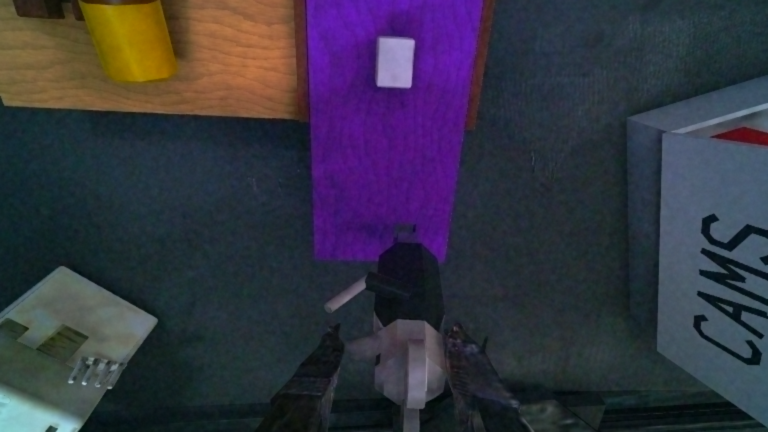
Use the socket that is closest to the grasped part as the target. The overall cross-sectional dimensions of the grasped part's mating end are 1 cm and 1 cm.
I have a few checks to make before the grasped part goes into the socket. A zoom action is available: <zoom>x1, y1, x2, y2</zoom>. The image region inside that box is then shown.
<zoom>340, 170, 450, 280</zoom>
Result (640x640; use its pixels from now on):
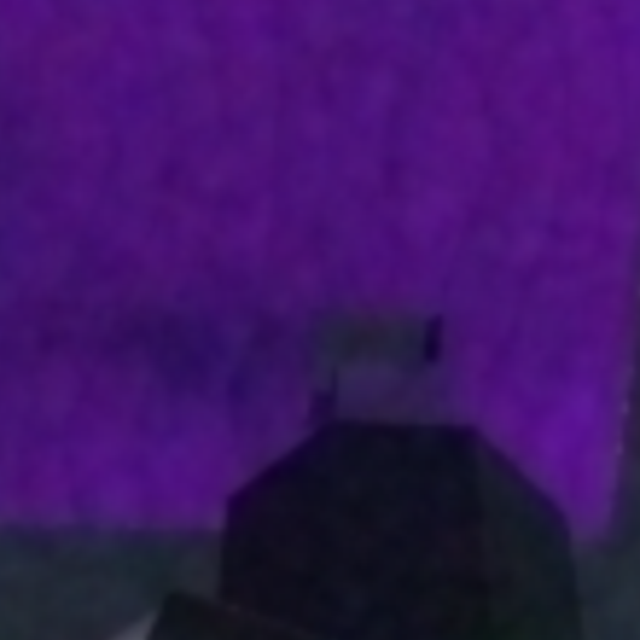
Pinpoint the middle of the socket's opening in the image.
[371, 371]
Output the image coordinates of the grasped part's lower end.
[388, 393]
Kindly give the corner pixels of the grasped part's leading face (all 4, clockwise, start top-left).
[344, 351], [438, 356], [431, 434], [339, 429]
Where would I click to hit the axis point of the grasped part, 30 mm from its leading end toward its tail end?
[393, 609]
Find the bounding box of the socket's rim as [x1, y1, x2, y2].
[305, 313, 440, 427]
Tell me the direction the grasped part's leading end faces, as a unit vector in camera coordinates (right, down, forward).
[0.04, -0.49, 0.87]
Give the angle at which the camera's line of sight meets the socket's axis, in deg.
30 deg
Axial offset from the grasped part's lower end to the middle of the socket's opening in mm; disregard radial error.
12 mm
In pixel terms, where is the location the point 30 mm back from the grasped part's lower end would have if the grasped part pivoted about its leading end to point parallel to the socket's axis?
[424, 592]
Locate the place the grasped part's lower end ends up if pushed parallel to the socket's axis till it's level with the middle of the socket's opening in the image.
[376, 327]
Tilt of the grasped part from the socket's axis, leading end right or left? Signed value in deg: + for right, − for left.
5
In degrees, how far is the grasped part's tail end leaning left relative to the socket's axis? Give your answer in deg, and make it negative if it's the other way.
5
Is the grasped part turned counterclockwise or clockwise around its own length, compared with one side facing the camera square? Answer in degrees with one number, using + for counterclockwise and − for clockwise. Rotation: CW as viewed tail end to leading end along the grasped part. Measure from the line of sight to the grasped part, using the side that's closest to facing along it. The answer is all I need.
-4
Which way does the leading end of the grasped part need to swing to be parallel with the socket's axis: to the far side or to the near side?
Far side
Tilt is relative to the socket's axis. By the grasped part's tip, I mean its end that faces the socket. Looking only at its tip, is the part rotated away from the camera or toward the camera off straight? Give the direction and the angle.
Toward the camera, 2°
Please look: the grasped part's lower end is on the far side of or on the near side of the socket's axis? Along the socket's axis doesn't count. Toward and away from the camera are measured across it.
Near side
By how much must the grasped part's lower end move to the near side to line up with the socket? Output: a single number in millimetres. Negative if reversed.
-4
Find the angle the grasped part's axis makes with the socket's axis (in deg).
5 deg
